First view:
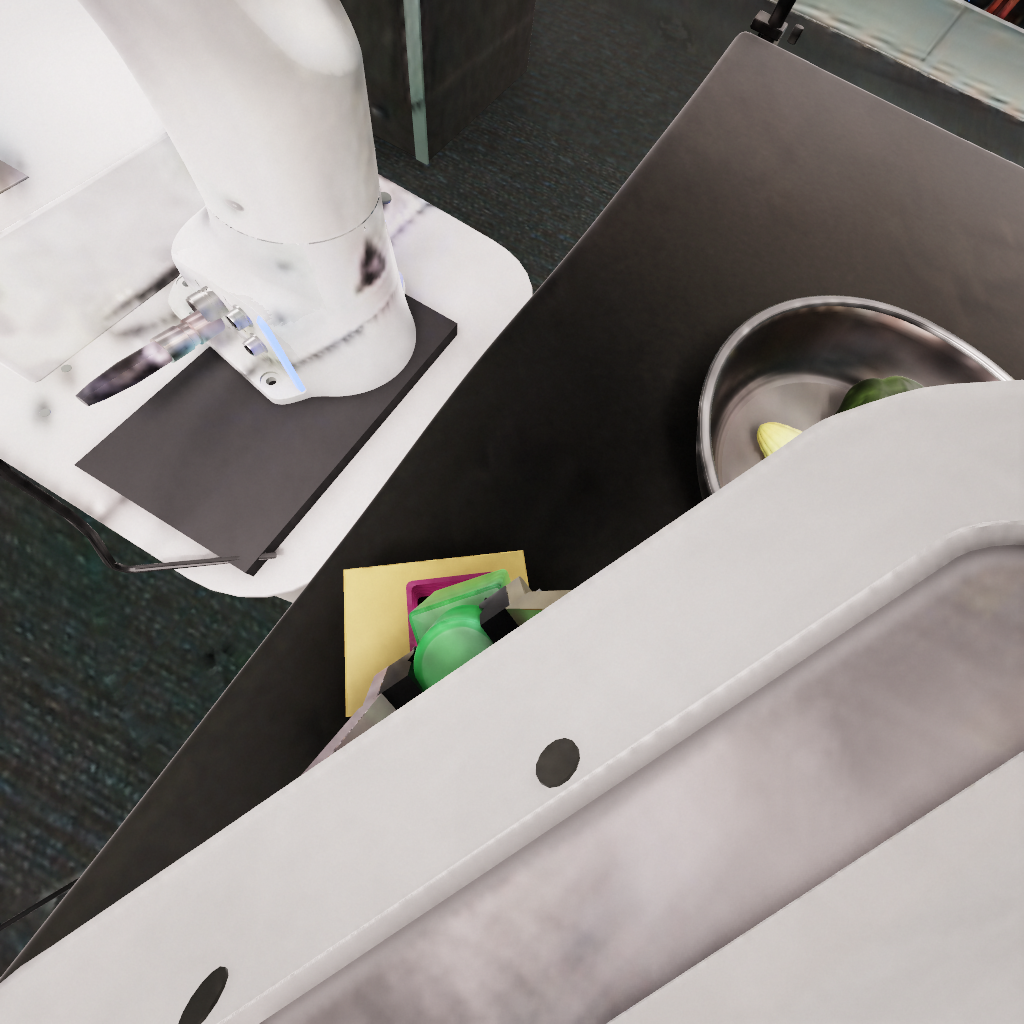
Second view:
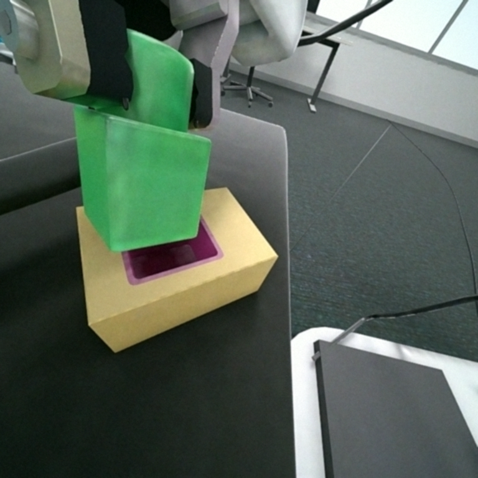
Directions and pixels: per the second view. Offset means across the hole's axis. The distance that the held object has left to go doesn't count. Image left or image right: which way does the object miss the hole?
Image left

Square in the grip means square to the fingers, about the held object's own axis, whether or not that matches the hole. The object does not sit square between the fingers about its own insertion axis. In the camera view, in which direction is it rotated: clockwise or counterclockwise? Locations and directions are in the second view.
Clockwise

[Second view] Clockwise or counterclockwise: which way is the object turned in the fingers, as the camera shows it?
clockwise

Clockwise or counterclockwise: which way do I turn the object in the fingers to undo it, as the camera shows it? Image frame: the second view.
counterclockwise

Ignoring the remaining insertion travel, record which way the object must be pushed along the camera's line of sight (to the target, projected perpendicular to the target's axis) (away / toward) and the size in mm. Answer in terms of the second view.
Away, 1.7 mm

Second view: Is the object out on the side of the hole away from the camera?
No

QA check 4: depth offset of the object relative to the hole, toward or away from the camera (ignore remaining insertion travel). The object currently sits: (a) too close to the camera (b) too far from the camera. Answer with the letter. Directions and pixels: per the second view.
a

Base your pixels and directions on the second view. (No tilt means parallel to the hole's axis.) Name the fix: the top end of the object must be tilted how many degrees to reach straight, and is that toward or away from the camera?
20 degrees toward the camera

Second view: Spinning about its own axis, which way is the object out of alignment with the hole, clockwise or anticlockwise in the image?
It's out anticlockwise.

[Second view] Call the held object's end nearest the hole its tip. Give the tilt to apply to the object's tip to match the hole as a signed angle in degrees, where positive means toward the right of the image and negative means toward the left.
+9°

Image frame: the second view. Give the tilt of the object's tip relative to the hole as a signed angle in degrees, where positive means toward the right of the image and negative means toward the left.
-9°
